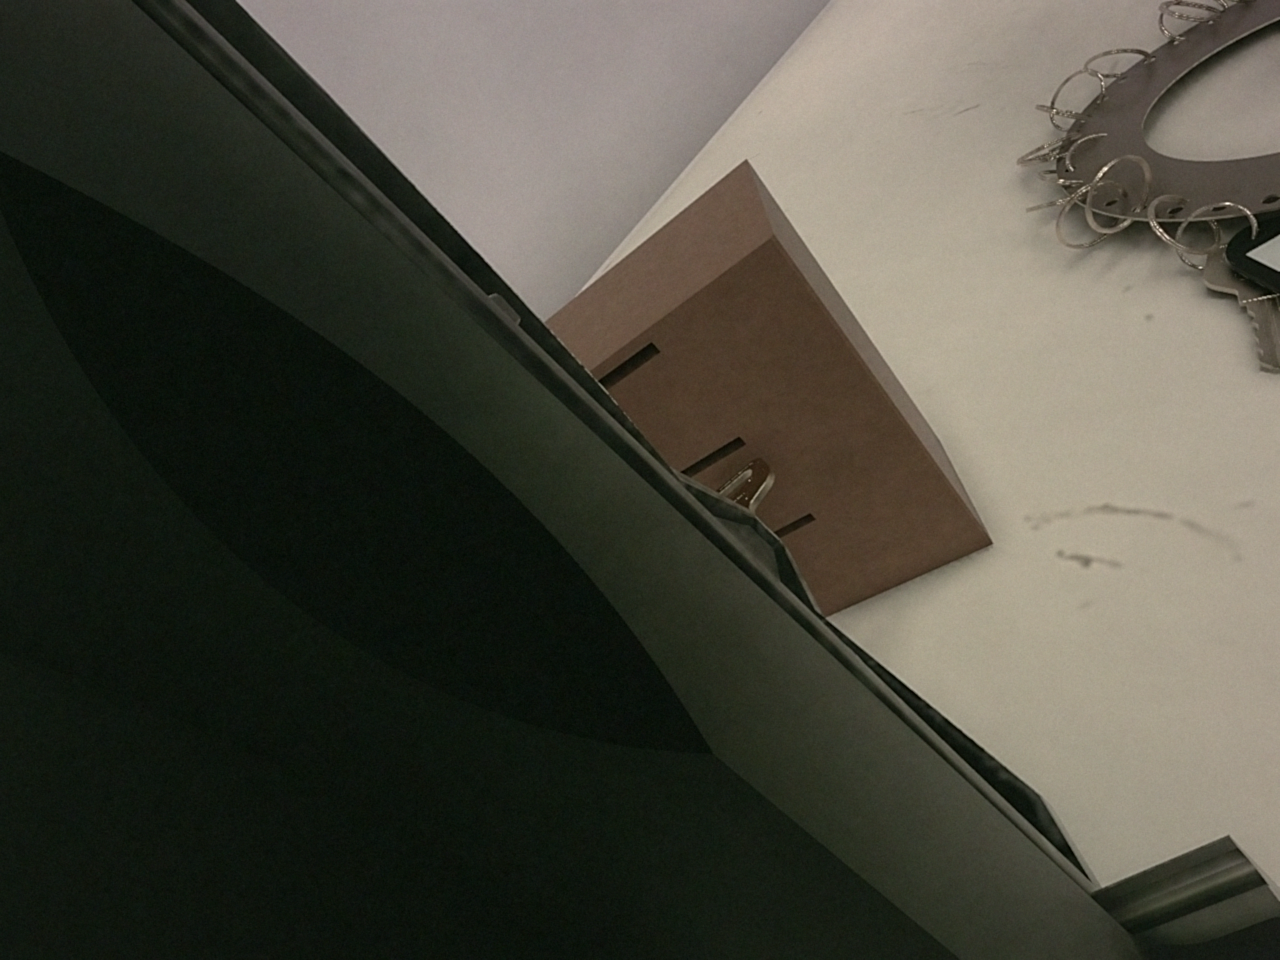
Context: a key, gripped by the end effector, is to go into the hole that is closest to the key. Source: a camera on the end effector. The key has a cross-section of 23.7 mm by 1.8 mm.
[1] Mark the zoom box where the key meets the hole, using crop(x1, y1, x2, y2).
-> crop(660, 360, 880, 580)
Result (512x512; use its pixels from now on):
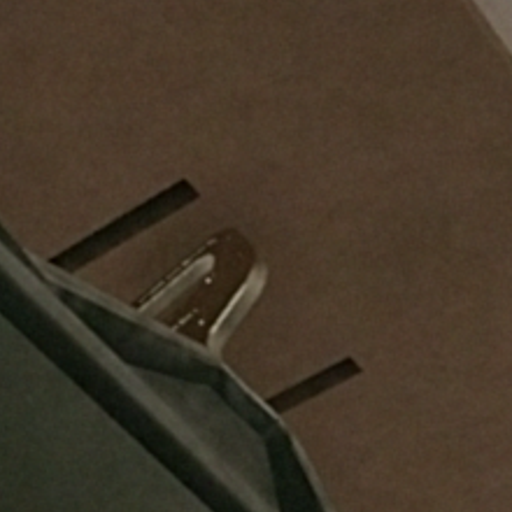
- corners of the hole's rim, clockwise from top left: (0, 288), (184, 177), (201, 196), (18, 305)
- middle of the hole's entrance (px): (98, 243)
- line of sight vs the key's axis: 25°
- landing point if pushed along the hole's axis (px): (159, 227)
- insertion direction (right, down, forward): [0.00, -0.66, 0.75]

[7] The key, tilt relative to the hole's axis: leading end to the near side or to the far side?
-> far side

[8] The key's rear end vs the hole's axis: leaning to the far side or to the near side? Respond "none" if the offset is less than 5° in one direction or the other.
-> near side
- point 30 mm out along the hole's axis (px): (118, 443)

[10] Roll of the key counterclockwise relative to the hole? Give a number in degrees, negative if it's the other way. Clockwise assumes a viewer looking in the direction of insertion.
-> 8

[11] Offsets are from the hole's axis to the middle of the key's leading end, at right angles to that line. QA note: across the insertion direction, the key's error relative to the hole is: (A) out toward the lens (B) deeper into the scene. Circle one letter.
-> A

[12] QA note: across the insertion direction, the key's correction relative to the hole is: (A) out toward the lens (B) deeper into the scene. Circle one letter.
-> B
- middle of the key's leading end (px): (167, 283)
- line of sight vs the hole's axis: 41°

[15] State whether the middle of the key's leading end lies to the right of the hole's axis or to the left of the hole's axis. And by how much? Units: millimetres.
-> right, 6.8 mm

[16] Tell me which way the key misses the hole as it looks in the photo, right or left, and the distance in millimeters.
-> Right, 6.8 millimeters
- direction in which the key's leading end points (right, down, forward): [0.10, -0.43, 0.90]

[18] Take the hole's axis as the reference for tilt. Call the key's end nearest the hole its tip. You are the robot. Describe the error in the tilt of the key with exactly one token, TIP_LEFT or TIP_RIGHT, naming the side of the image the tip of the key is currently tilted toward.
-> TIP_RIGHT
